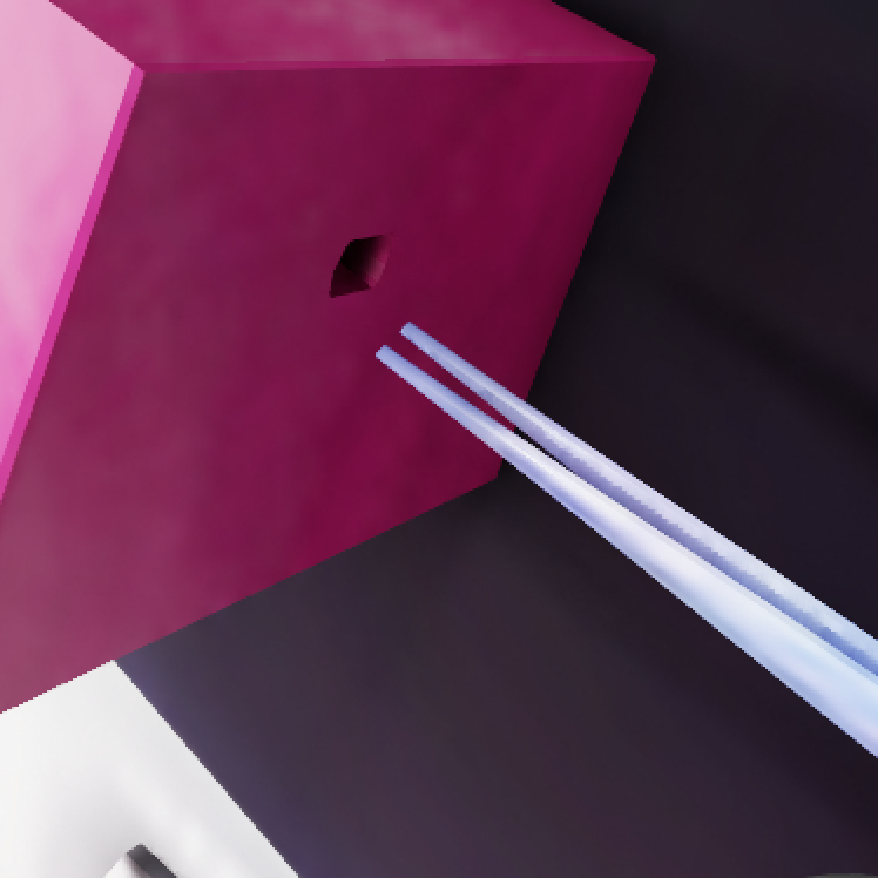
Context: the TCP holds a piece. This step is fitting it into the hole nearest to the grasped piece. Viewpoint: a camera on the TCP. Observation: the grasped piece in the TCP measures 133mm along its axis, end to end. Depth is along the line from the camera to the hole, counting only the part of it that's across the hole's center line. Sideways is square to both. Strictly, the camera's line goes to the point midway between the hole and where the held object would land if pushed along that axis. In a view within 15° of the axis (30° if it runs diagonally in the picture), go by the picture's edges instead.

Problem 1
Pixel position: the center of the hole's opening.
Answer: (361, 265)
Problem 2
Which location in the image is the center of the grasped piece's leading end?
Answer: (392, 339)
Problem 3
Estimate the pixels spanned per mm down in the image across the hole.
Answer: 11.0
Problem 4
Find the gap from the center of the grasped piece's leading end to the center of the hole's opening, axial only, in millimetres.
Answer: 10 mm
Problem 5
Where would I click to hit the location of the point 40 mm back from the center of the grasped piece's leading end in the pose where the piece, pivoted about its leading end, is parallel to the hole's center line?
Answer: (781, 648)
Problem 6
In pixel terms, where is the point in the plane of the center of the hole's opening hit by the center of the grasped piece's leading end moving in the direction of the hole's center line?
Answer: (320, 282)
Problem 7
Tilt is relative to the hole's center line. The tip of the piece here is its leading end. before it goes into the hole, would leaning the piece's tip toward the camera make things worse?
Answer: yes
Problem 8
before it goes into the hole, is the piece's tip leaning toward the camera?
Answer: yes
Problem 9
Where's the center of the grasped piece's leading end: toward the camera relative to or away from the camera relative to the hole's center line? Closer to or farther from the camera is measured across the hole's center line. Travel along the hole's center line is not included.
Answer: Toward
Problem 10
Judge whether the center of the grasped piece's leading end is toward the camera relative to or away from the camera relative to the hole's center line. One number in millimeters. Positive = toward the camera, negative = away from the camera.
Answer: 4
